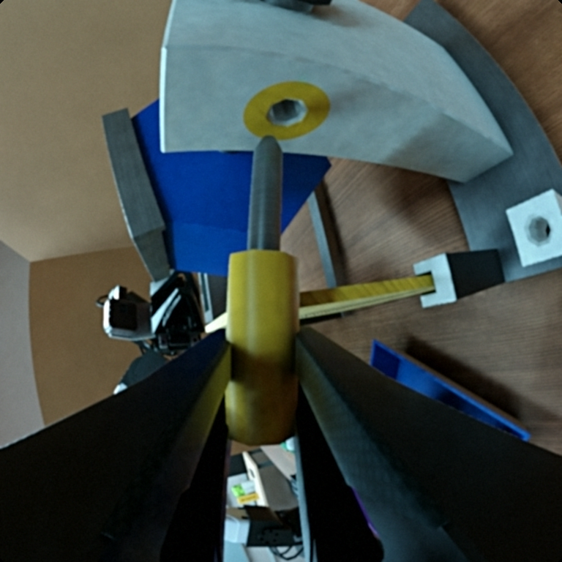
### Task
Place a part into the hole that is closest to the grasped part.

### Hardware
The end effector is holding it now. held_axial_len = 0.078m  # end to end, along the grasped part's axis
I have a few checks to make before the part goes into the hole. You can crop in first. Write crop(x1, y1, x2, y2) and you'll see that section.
crop(160, 50, 340, 230)
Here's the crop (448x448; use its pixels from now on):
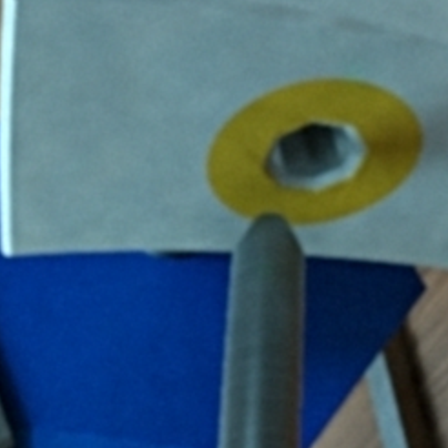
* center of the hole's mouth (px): [316, 159]
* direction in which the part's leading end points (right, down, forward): [0.02, -0.98, 0.17]
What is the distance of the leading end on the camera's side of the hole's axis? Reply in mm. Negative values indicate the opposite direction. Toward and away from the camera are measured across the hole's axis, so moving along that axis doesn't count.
-1.9
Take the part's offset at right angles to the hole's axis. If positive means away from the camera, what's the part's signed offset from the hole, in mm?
+1.9 mm
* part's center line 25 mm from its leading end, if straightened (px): [312, 411]
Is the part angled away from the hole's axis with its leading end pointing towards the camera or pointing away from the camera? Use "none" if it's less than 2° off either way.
away
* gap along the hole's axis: 6.5 mm
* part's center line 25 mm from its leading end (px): [261, 413]
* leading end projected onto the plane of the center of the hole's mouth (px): [261, 183]
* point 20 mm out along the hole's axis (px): [354, 292]
